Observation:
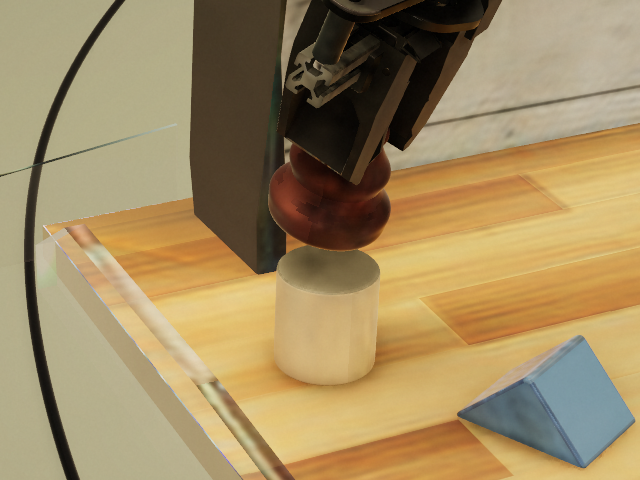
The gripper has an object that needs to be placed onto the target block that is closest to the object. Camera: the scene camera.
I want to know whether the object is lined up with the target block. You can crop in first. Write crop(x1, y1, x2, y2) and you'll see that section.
crop(200, 110, 420, 330)
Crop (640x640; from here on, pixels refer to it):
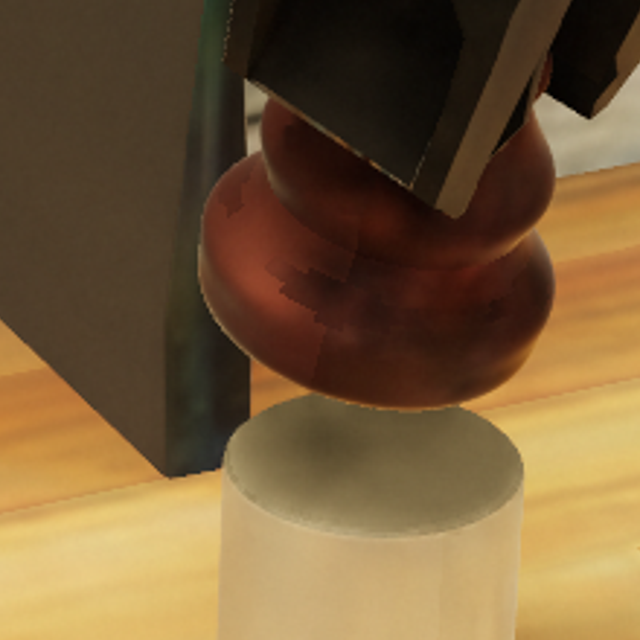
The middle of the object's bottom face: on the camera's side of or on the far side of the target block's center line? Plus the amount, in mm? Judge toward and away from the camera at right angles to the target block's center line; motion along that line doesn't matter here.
Far side, 1.2 mm
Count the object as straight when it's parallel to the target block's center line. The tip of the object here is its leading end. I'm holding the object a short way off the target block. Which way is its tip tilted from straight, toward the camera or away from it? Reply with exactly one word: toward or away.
away
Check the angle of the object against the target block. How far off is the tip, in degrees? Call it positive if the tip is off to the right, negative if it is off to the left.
-11°
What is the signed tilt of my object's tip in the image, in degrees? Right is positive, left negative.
-11°
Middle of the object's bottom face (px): [359, 324]
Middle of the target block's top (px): [374, 457]
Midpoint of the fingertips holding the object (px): [444, 102]
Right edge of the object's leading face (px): [515, 356]
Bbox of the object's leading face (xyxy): [202, 229, 514, 423]
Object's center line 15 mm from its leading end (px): [396, 193]
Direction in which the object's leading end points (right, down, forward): [-0.23, 0.79, 0.57]
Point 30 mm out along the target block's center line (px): [388, 172]
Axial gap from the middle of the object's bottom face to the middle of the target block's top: 13.5 mm
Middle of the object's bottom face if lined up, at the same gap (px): [380, 331]
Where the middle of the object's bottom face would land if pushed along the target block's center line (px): [353, 450]
